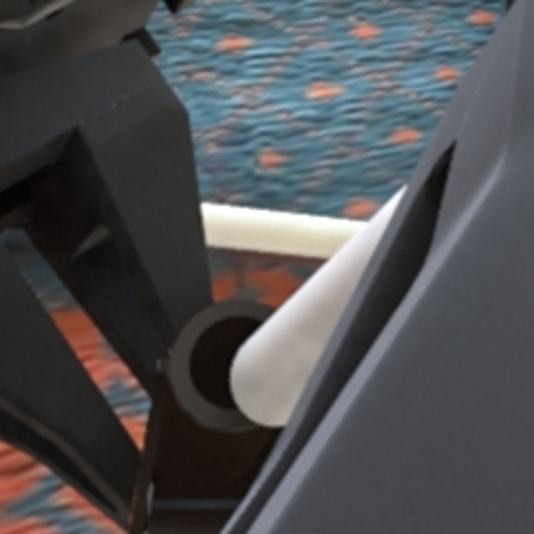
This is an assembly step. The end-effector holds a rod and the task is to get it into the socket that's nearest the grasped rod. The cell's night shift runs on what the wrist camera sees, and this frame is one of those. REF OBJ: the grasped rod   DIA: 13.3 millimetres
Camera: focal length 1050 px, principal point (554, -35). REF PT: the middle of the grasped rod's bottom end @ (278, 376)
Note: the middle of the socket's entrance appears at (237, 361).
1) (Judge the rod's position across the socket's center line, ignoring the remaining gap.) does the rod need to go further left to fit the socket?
yes
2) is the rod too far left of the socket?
no
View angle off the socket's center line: 20 degrees
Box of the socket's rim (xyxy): [189, 315, 283, 410]
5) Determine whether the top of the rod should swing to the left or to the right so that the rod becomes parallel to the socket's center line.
Left
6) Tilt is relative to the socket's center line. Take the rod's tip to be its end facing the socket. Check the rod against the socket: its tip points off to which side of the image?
Left
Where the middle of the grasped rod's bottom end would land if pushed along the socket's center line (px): (274, 382)
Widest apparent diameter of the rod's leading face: 98 px
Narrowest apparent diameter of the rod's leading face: 91 px
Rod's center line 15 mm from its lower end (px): (306, 353)
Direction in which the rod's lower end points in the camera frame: [-0.45, 0.49, 0.75]
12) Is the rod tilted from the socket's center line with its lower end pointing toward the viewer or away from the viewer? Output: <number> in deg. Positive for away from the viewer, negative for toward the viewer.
5
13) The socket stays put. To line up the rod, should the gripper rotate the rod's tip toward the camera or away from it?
Rotate the tip 5° toward the camera.
